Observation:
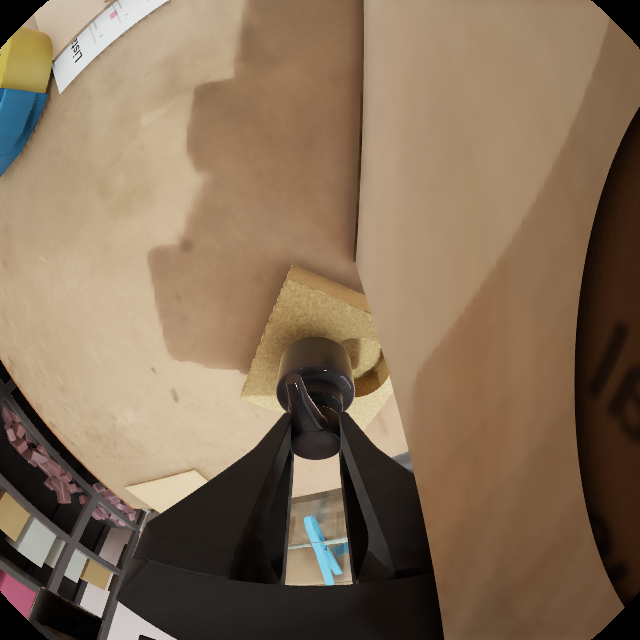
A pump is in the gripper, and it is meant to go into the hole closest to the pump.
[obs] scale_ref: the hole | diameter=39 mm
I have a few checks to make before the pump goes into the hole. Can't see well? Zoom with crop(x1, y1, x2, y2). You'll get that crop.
crop(160, 250, 430, 520)
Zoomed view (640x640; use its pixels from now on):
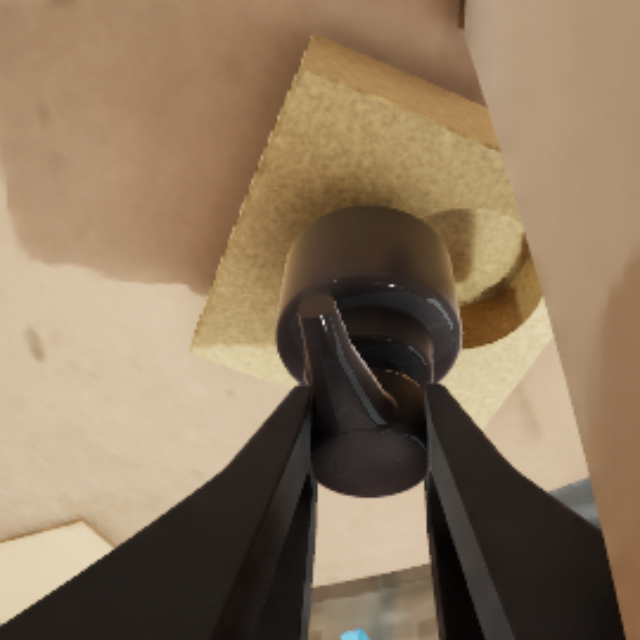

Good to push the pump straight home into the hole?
No. Tilt the pump's tail end 4° closer to the camera, pivoting on its leading end. Move the pump 20 mm right and 9 mm farther from the camera. Then push it straight in.
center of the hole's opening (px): [461, 284]
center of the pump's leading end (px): [368, 275]
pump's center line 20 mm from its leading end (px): [368, 341]
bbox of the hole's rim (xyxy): [375, 207, 546, 349]
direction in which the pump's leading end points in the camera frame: [-0.02, -0.49, 0.87]
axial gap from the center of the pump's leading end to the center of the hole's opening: 6 mm
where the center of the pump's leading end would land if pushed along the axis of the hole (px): [368, 259]
